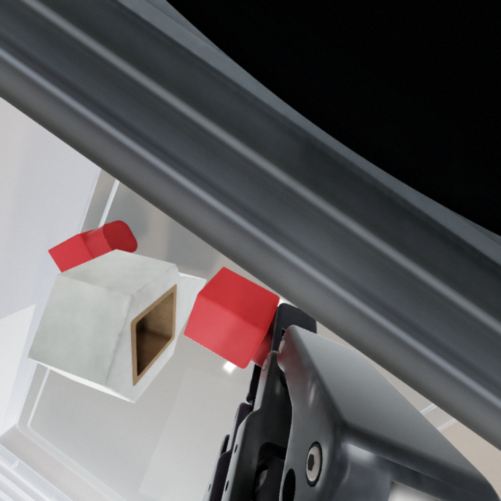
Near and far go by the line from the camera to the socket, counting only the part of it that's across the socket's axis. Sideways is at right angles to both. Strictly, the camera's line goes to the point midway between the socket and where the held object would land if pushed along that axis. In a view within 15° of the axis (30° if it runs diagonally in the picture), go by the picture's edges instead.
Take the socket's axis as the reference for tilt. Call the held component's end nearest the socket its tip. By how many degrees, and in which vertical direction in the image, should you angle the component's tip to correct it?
12.7° down
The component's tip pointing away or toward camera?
toward
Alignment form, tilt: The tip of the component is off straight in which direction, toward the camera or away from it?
The tip is off straight by 8.6° toward the camera.
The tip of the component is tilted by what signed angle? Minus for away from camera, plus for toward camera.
+8.6°
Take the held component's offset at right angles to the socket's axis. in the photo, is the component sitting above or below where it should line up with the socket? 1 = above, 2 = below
1
